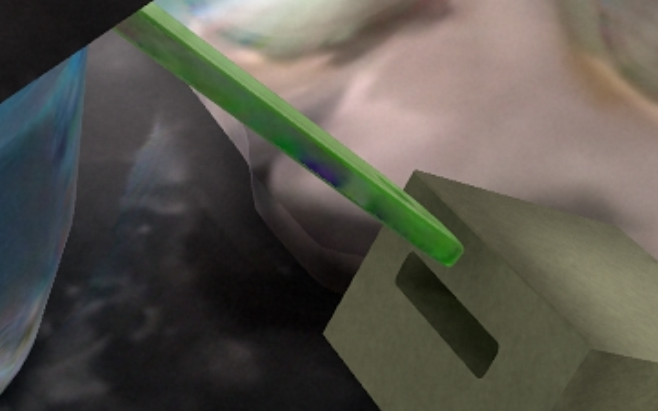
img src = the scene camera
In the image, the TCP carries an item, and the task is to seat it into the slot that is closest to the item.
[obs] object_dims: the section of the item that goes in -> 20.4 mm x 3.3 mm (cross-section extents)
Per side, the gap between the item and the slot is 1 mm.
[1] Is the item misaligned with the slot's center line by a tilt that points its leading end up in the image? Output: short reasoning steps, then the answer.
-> Leading end at (442, 241)
50 mm back along its center line: (150, 27)
If it were straight, that would be at (102, 157)
The difference has a component of 138.4 px up in the image
At about 9.31 px/mm, that's 138.4 / 9.31 = 14.9 mm
Its back end leans asin(14.9 / 50) = 17° that way, so its leading end points down in the image
Answer: No
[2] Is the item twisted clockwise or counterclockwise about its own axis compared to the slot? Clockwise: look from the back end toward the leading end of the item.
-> Counterclockwise
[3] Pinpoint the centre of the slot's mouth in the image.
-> (444, 312)
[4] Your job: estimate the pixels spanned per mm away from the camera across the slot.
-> 5.4
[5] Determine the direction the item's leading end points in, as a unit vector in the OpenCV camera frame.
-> [0.70, 0.47, 0.53]
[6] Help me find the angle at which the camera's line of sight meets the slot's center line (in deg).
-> 47
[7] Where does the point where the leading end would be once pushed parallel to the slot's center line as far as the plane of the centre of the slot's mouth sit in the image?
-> (458, 245)
